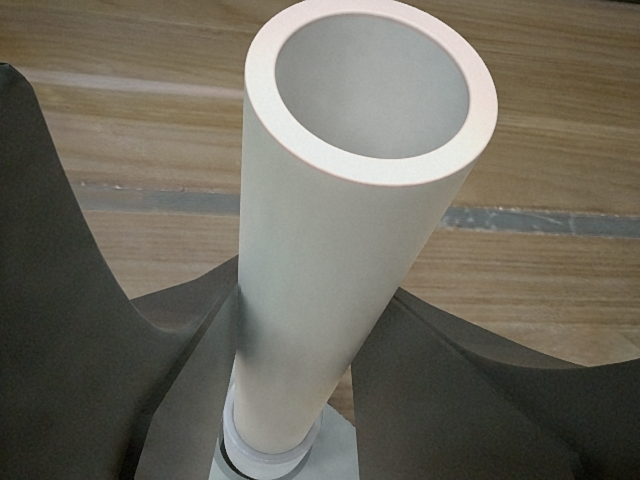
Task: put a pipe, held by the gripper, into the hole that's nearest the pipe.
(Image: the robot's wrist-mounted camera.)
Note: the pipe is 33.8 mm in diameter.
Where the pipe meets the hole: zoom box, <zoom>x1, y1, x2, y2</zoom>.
<zoom>110, 230, 360, 480</zoom>
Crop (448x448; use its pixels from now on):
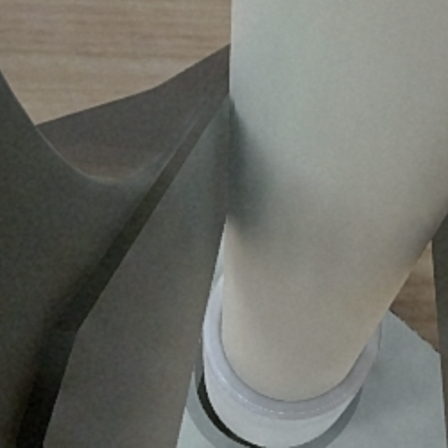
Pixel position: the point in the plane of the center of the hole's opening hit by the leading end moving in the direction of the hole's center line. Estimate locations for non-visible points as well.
(279, 370)
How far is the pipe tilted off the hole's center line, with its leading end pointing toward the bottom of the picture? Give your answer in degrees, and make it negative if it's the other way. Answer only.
-2.2
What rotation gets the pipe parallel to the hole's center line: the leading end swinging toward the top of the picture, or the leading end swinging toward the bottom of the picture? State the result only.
down
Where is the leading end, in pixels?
(280, 368)
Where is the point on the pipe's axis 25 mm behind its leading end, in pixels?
(287, 344)
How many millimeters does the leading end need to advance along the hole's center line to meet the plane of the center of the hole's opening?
Can't tell exactly when looking along the axis: probably 0 to 7 mm. A look from the side would settle it.
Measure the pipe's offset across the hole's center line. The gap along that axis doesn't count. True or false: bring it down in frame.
False
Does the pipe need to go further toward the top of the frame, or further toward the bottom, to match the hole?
Further toward the top
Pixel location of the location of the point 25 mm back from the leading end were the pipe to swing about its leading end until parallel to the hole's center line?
(287, 339)
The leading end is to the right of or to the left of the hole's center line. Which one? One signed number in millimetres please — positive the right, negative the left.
1.4
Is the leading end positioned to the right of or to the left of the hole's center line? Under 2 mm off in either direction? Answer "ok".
ok
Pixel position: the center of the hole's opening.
(273, 366)
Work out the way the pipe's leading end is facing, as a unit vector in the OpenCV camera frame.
[-0.14, 0.49, 0.86]
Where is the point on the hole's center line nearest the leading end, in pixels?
(274, 364)
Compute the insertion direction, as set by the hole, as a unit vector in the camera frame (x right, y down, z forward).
[-0.14, 0.52, 0.84]
